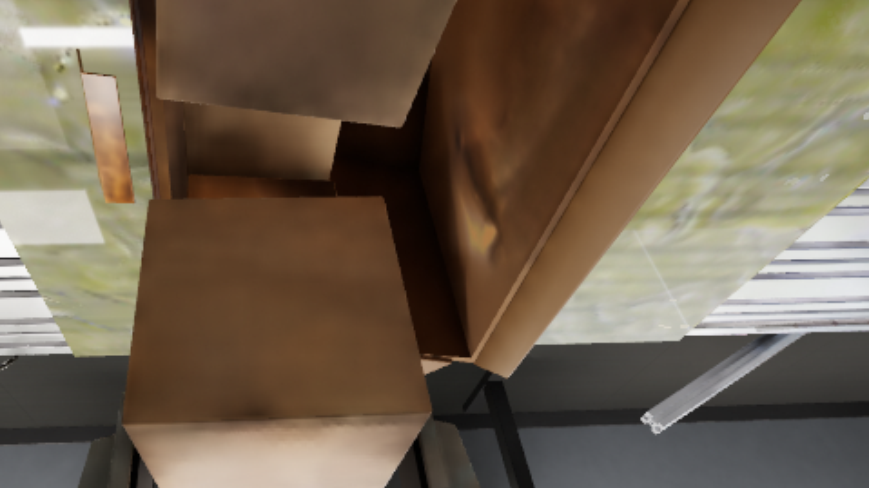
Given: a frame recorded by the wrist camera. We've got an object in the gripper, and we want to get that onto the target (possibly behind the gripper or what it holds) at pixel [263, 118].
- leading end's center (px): (267, 264)
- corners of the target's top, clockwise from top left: (176, 39), (357, 51), (330, 179), (186, 173)
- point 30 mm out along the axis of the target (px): (264, 177)
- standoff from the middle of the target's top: 66 mm
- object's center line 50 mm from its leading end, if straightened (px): (272, 435)
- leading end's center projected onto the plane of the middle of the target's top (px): (263, 119)
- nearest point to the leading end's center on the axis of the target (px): (267, 264)
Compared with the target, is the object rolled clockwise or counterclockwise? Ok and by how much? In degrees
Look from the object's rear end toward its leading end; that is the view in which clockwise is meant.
counterclockwise, 3.1°
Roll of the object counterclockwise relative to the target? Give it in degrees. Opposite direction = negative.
3.1
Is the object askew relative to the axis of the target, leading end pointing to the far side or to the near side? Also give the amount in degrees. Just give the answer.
near side, 0.9°
